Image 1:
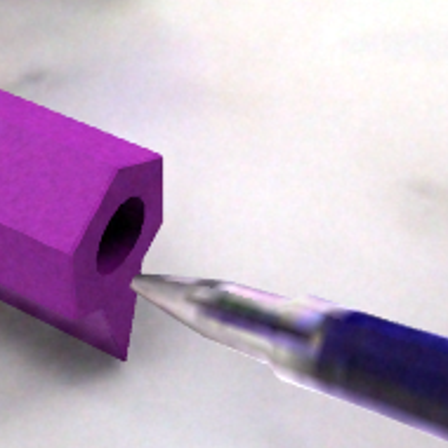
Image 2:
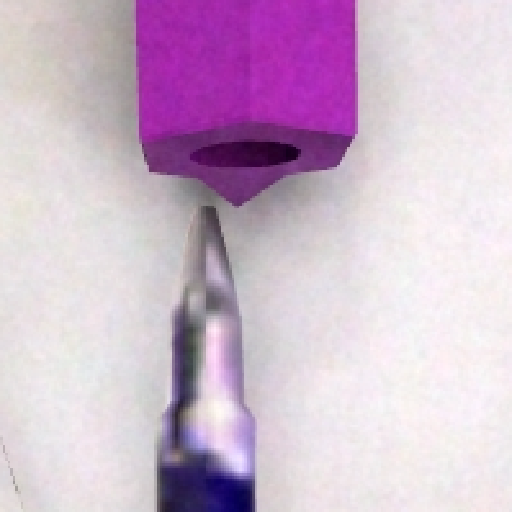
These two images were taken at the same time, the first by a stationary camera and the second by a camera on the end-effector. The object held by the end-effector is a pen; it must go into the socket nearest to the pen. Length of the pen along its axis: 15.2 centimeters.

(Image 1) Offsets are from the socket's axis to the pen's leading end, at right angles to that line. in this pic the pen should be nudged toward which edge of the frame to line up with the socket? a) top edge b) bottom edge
a
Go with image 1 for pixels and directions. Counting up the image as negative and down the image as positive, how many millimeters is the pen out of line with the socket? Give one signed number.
+5.1 mm
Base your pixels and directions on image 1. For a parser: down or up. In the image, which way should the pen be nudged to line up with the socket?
up
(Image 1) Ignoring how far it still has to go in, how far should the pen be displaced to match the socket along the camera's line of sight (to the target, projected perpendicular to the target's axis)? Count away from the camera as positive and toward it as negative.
+1.6 mm
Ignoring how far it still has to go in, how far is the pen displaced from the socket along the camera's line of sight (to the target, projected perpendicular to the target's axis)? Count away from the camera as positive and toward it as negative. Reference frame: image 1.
-1.6 mm
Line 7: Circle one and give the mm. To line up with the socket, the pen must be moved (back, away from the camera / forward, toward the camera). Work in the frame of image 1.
Back, away from the camera, 1.6 mm
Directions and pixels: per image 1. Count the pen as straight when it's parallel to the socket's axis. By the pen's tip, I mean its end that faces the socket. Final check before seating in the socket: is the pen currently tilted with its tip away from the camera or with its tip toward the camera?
It is tilted with its tip 8° away from the camera.
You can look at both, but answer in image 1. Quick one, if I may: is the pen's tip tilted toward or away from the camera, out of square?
Away
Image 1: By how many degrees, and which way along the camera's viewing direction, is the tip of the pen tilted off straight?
8° away from the camera
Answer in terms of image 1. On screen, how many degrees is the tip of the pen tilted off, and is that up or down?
5°, down
